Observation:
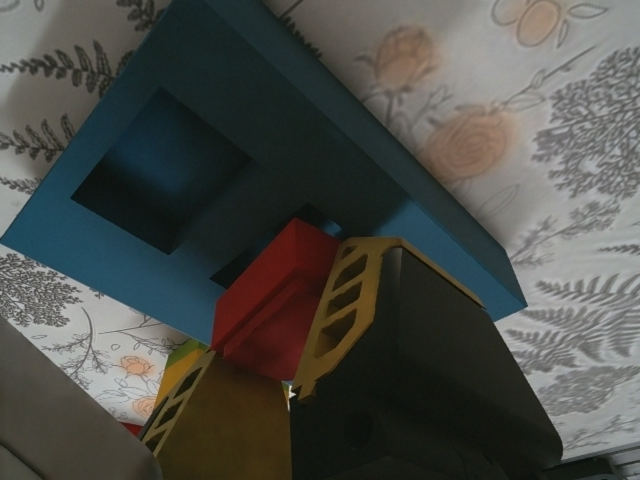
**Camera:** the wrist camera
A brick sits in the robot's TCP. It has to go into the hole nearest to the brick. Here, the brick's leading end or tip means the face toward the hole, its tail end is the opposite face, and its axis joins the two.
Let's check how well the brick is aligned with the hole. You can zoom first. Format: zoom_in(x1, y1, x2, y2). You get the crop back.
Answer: zoom_in(140, 100, 420, 380)
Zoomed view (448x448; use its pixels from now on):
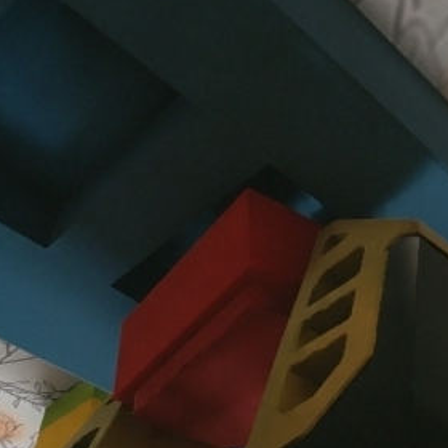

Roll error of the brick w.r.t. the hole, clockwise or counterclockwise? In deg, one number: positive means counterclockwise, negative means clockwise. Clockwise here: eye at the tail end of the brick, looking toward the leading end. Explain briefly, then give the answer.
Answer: Across its leading end, its midline runs from (179, 260) to (303, 314)
Matched to the hole, that would run from (185, 254) to (296, 319)
So it's rolled about 8° counterclockwise
Final answer: 8

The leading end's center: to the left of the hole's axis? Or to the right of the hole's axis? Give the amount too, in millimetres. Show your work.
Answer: Leading end at (244, 288), hole at (243, 270)
Gap along the axis ≈ 5.4 mm
Pushed straight in, it lands at (245, 269)
Its miss has a component of 1.6 px right
Scale that way ≈ 4.65 px/mm
Offset = 1.6 / 4.65 = 0.3 mm
Final answer: right, 0.3 mm

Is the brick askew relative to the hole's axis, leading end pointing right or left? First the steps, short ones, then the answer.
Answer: Leading end at (244, 288)
20 mm back along its center line: (246, 369)
If it were straight, that would be at (238, 368)
The difference has a component of 8.0 px right
At about 5.28 px/mm, that's 8.0 / 5.28 = 1.5 mm
Its tail end leans asin(1.5 / 20) = 4° that way, so its leading end points left
Final answer: left

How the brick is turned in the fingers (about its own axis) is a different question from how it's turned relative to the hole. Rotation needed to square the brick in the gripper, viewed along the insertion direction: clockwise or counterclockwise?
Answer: Clockwise

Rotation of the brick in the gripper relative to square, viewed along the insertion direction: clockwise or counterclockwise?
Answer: Counterclockwise

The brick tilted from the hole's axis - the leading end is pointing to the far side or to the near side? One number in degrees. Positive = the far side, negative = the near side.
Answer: 0

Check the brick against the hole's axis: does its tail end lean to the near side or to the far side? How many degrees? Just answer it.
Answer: 0 degrees
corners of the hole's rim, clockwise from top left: (109, 285), (268, 162), (385, 254), (224, 352)
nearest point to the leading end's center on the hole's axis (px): (242, 289)
